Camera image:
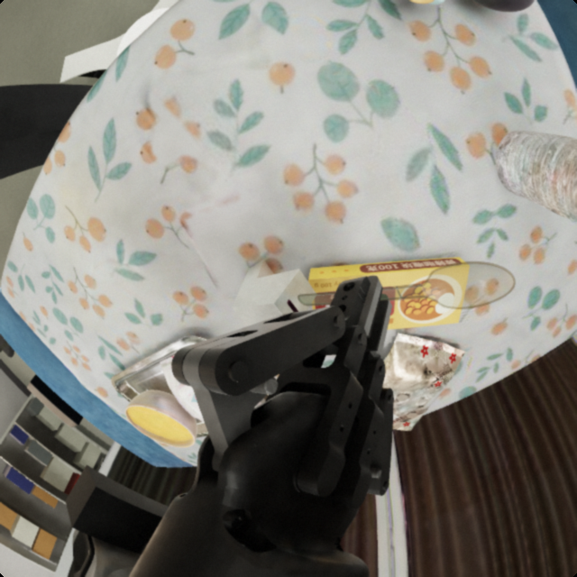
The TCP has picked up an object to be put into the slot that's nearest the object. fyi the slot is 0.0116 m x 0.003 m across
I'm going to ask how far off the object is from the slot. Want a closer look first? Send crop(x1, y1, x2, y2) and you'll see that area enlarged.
crop(270, 260, 370, 360)
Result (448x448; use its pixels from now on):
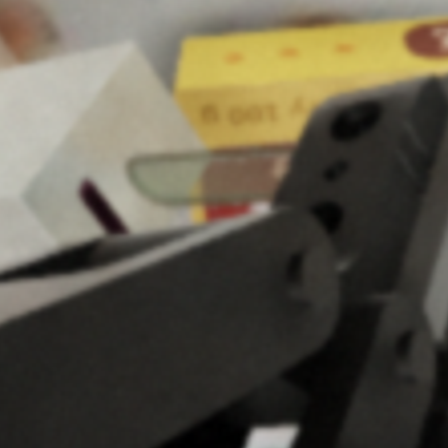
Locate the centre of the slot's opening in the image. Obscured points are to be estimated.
(107, 217)
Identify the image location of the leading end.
(132, 183)
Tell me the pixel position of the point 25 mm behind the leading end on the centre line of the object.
(261, 172)
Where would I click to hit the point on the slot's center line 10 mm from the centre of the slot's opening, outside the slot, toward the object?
(155, 213)
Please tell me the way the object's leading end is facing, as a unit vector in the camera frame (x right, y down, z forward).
[-0.68, 0.09, 0.72]
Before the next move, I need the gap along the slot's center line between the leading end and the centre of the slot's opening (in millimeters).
0.2 mm
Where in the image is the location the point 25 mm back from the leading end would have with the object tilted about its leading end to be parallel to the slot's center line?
(260, 169)
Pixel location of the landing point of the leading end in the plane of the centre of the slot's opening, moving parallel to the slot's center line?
(132, 183)
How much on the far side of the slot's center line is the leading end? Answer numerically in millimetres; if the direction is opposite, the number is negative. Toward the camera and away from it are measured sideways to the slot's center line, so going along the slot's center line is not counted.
5.8
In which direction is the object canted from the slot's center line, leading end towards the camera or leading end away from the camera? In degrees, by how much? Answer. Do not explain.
Towards, 1 deg
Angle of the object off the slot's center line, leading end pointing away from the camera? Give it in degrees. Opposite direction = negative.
-1
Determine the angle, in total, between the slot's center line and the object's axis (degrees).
1 deg
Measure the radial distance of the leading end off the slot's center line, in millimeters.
7.5 mm
